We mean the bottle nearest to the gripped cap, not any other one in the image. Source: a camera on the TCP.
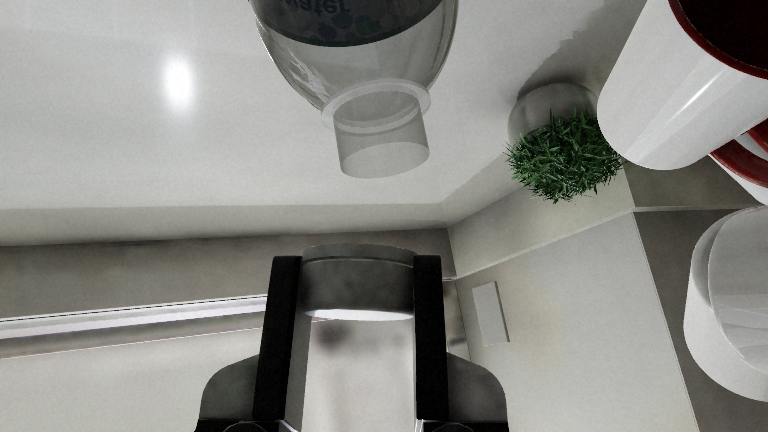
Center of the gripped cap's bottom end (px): (361, 256)
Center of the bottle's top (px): (376, 113)
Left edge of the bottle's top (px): (321, 122)
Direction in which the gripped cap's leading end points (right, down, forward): [0.03, -0.96, 0.27]
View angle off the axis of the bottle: 63.7°
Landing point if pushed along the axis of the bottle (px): (338, 108)
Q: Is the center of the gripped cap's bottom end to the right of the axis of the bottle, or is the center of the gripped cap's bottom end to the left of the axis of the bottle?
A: Left
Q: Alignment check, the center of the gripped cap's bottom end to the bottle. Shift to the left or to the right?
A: Right
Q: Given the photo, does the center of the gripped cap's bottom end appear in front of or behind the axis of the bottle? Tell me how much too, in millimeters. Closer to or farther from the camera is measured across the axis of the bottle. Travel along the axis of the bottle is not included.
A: In front, 7.1 mm
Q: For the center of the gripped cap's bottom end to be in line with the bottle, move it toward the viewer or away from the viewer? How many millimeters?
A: Away, 7.1 mm
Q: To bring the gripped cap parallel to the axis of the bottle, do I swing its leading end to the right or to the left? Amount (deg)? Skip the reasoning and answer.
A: Left, 11.2°
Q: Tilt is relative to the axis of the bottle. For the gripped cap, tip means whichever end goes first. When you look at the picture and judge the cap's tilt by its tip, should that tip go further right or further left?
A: The tip should go further left.
